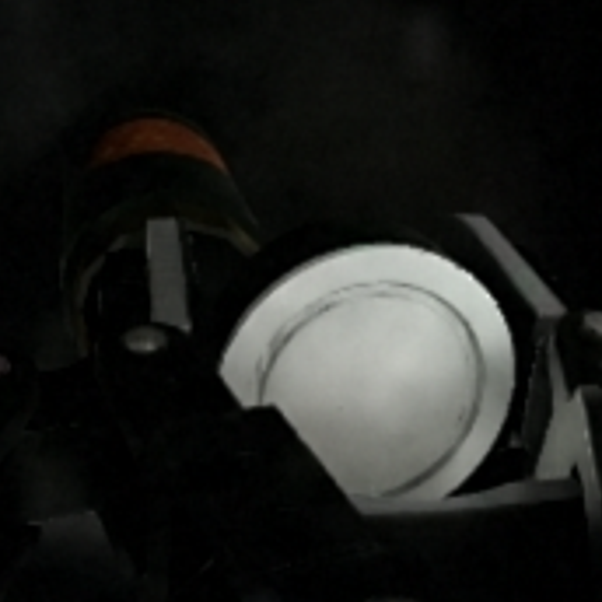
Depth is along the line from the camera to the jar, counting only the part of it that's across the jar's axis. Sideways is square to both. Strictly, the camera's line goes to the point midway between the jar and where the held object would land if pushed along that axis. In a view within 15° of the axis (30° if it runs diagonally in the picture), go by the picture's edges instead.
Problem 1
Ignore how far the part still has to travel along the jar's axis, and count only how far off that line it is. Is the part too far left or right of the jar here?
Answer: right

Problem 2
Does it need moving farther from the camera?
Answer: Yes.

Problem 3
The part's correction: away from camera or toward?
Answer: Away from the camera.

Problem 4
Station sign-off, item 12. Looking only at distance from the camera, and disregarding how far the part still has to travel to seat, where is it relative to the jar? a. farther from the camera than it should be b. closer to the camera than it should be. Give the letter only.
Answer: b
